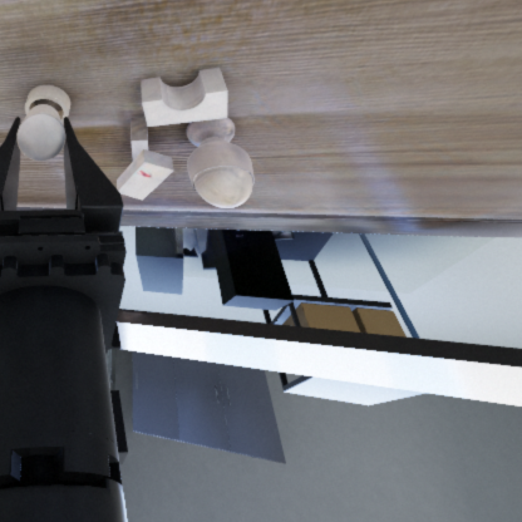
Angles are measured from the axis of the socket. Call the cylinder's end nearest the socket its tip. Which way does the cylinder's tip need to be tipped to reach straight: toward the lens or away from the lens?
Toward the lens, by 42.6°.
